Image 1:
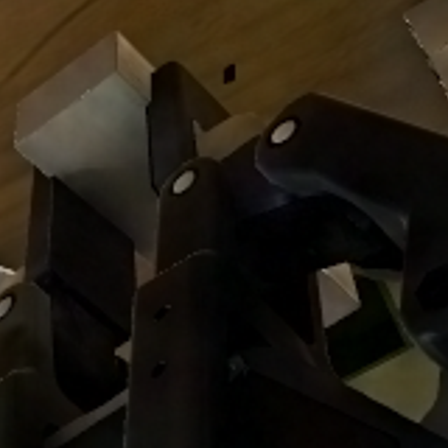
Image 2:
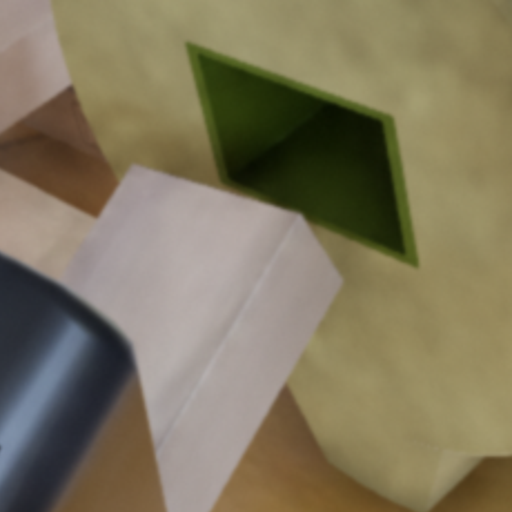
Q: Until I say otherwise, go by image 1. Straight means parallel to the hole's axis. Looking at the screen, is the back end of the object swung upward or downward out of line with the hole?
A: upward

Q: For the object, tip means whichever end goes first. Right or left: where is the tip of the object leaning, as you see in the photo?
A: right

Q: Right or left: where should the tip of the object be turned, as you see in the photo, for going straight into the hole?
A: left

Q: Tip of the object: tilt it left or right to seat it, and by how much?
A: Left by 13°

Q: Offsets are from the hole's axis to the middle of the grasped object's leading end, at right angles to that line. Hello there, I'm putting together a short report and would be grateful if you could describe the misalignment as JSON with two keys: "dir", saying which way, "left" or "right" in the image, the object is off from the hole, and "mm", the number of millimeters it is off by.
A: {"dir": "left", "mm": 0.7}

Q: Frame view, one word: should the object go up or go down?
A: down

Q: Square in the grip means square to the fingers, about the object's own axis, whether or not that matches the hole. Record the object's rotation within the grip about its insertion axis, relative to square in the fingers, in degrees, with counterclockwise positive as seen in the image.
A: -2°

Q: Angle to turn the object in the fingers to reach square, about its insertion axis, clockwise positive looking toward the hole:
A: -2°

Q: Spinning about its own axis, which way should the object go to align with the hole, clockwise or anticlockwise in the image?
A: It should go anticlockwise.

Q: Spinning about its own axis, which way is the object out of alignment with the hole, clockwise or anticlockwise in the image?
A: It's out clockwise.
